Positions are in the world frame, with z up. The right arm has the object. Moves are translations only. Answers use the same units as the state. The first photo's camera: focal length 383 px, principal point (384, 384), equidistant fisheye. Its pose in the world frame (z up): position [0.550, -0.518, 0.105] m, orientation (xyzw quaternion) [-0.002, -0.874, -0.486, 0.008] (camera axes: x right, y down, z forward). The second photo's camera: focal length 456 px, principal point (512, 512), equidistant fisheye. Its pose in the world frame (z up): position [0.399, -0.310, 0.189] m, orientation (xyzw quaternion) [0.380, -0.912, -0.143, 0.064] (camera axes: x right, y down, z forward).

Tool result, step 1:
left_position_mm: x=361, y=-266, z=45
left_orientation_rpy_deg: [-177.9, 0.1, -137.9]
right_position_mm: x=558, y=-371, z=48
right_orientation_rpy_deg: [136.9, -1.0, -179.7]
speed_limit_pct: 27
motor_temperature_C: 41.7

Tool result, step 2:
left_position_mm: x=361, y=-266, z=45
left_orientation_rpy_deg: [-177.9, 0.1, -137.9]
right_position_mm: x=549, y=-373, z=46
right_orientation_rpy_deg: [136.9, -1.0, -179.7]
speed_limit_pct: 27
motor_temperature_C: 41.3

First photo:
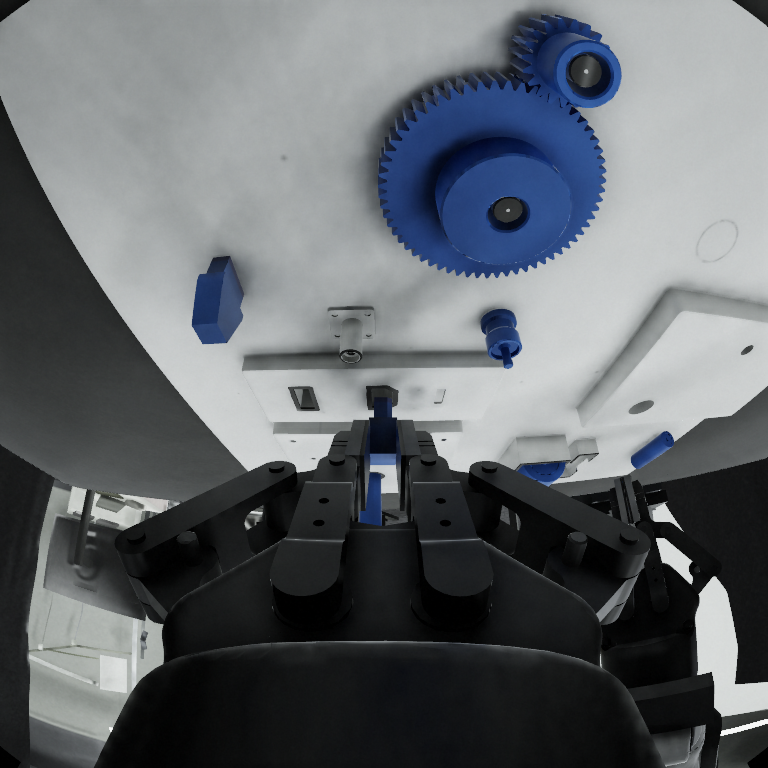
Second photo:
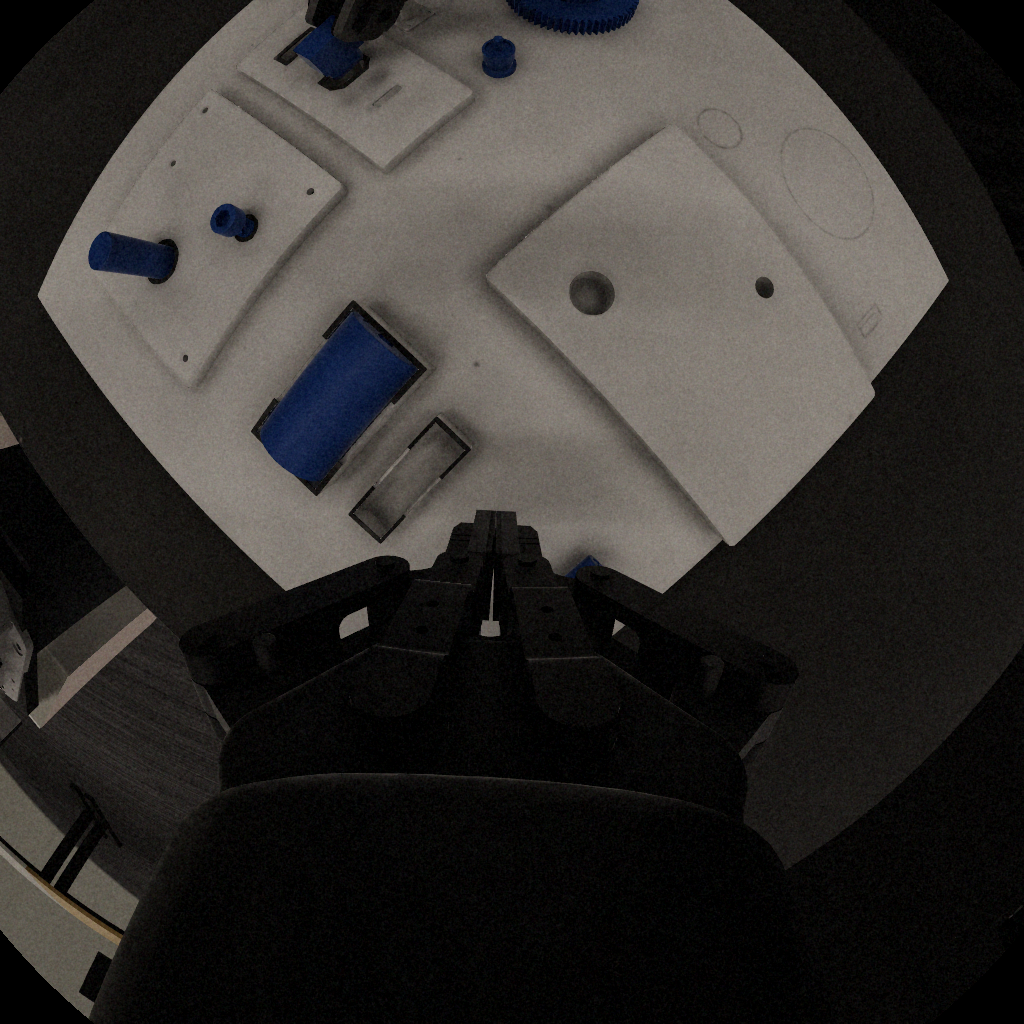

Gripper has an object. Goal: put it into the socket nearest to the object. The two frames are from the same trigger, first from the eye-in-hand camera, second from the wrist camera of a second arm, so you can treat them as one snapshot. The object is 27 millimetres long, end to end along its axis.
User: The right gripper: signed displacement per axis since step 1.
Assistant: x=-9, y=-2, z=-2
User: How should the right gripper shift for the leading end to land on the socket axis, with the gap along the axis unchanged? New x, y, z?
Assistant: x=549, y=-371, z=46
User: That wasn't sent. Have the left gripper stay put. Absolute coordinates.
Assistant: x=361, y=-266, z=45
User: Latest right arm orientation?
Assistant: [136.9, -1.0, -179.7]
